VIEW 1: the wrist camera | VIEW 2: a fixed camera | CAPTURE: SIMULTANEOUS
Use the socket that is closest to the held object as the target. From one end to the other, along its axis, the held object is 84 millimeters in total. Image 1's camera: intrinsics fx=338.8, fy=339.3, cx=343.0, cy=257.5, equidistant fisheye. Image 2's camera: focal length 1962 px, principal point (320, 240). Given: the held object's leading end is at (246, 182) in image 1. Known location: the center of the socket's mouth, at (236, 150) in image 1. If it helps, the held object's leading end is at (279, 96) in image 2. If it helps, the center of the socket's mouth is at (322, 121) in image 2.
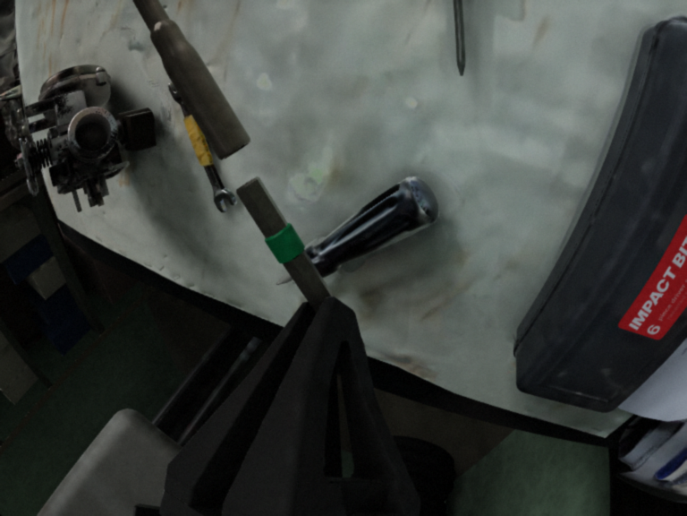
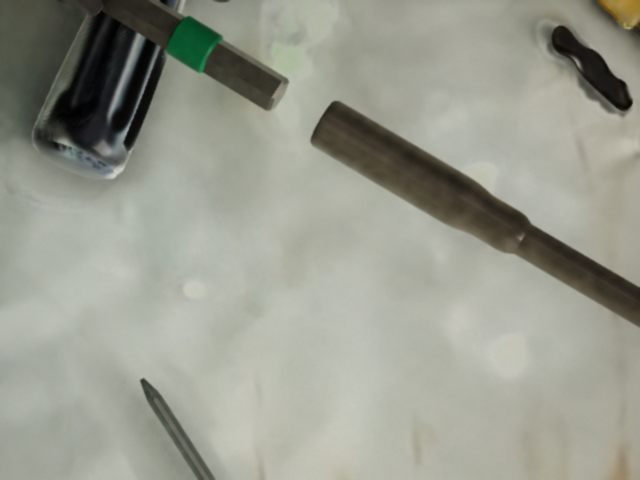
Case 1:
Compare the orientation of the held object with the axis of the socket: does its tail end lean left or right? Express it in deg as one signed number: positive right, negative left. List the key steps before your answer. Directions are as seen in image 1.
Leading end at (246, 182)
30 mm back along its center line: (295, 258)
If it were straight, that would be at (296, 258)
The difference has a component of 1.4 px left
At about 2.96 px/mm, that's 1.4 / 2.96 = 0.5 mm
Its tail end leans asin(0.5 / 30) = 1° that way, so its leading end points right
Answer: -1
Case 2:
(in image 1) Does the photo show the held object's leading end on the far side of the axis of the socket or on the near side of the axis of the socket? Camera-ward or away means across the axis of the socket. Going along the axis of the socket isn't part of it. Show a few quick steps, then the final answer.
Image 1: leading end at (246, 182), socket at (236, 150)
Image 2: leading end at (279, 96), socket at (322, 121)
Let g be the gap along the axis, d the offset away from image 1's camera, and s the offset to the right in image 1
s ≈ -2.7 mm
In image 1 it looks 10.5 mm out along the axis: 1.0 g + 0.06 d = 10.5
In image 2 it looks -0.1 mm across the axis (down is positive): -0.48 d + 0.88 s = -0.1
Solving: g = 10.8 mm, d = -4.7 mm
Answer: near side
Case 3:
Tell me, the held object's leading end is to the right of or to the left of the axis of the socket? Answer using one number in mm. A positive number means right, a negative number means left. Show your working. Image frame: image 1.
Leading end at (246, 182), socket at (236, 150)
Gap along the axis ≈ 10.8 mm
Pushed straight in, it lands at (228, 154)
Its miss has a component of 8.5 px left
Scale that way ≈ 3.12 px/mm
Offset = 8.5 / 3.12 = 2.7 mm
Answer: -2.7
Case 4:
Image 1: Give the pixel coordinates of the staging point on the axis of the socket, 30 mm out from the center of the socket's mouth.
(283, 225)
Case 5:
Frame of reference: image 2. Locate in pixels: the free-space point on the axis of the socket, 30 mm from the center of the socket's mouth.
(214, 58)
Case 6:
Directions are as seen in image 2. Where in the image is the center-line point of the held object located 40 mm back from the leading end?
(135, 9)
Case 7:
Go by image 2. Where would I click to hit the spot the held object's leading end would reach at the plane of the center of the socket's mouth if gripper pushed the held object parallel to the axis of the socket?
(319, 119)
